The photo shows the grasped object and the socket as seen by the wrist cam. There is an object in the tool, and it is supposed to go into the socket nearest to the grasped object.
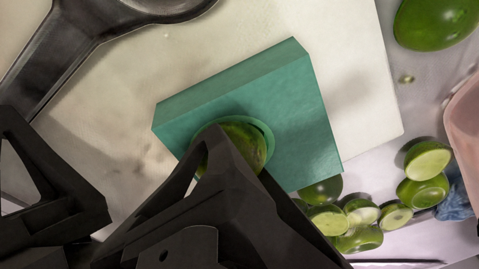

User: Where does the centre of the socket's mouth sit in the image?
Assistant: (232, 150)
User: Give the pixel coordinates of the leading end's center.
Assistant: (227, 151)
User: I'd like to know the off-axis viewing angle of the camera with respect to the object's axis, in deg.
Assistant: 41
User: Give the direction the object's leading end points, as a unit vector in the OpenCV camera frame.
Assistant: [-0.13, -0.59, 0.79]
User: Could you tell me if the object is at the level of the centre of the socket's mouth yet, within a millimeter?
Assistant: no
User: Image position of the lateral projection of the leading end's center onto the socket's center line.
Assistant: (233, 158)
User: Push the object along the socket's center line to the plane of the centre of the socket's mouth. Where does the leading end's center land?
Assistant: (226, 144)
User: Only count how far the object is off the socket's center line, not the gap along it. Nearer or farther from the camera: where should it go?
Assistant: farther
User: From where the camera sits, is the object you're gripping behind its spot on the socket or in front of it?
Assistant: In front
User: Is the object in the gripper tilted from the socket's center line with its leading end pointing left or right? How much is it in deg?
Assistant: 0°
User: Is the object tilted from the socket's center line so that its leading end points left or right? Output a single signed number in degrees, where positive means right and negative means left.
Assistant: 0
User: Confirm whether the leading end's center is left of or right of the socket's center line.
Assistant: left
